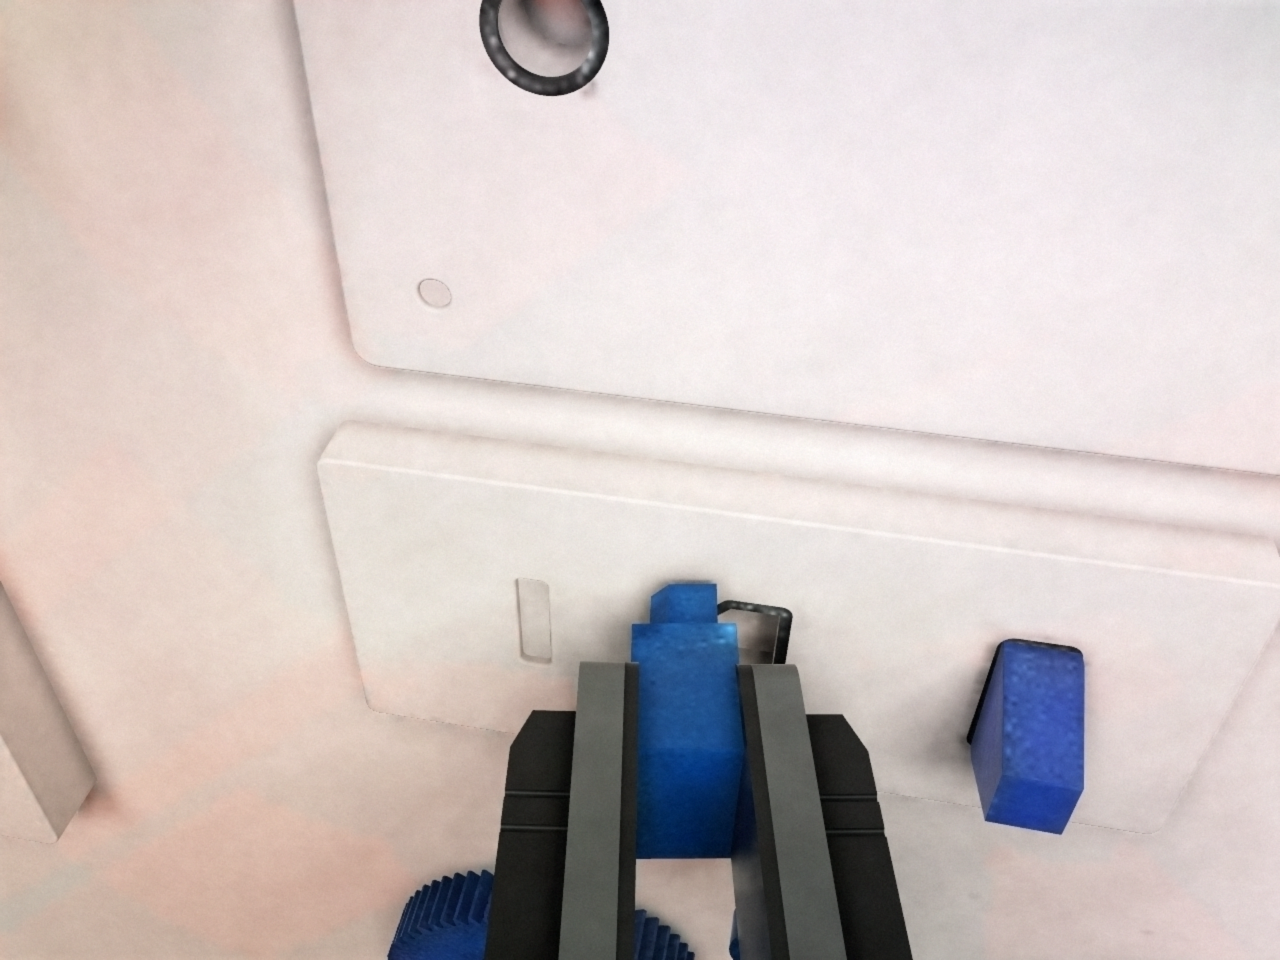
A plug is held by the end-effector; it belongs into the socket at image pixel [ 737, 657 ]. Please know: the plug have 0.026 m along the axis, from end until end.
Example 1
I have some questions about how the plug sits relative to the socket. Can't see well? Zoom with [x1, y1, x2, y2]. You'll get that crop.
[450, 430, 860, 840]
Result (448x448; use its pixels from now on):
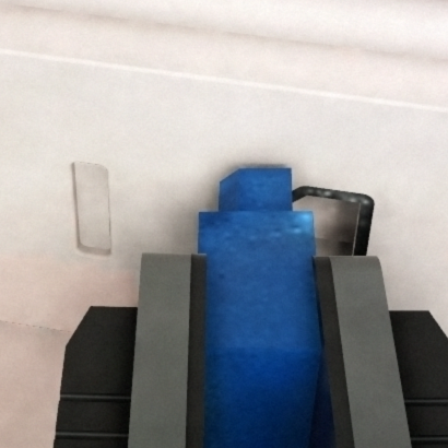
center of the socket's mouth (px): [313, 249]
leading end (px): [252, 217]
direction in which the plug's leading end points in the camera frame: [0.00, -0.65, 0.76]
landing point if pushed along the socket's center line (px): [255, 201]

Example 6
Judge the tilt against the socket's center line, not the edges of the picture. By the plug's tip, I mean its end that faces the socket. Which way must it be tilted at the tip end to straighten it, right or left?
right

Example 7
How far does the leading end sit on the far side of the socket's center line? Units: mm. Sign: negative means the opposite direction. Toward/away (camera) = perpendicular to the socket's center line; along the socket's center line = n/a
-6.5

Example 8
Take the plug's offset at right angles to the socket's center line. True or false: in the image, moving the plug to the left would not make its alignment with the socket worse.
False

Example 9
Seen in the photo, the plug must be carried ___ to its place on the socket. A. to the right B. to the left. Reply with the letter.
A

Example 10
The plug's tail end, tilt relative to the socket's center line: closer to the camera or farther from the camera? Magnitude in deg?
0.8 degrees closer
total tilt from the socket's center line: 9.9 degrees
